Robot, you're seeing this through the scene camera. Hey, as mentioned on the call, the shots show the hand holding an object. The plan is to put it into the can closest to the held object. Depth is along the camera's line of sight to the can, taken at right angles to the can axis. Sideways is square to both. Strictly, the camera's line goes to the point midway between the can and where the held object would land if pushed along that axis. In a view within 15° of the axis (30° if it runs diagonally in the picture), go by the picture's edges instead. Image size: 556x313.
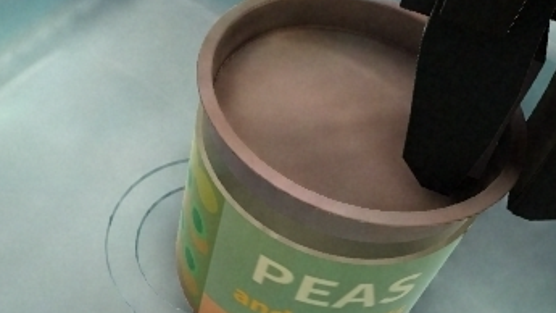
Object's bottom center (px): (345, 123)
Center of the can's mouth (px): (341, 135)
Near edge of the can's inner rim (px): (297, 244)
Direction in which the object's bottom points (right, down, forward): [-0.10, 0.68, 0.73]
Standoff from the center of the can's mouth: 5 mm
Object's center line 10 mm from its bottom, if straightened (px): (358, 91)
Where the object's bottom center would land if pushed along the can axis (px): (340, 137)
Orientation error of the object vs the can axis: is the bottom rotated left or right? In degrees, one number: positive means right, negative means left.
-1
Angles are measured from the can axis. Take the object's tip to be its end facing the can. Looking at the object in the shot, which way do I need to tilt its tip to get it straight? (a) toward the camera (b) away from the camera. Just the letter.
b
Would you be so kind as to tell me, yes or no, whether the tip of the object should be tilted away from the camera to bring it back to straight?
Yes
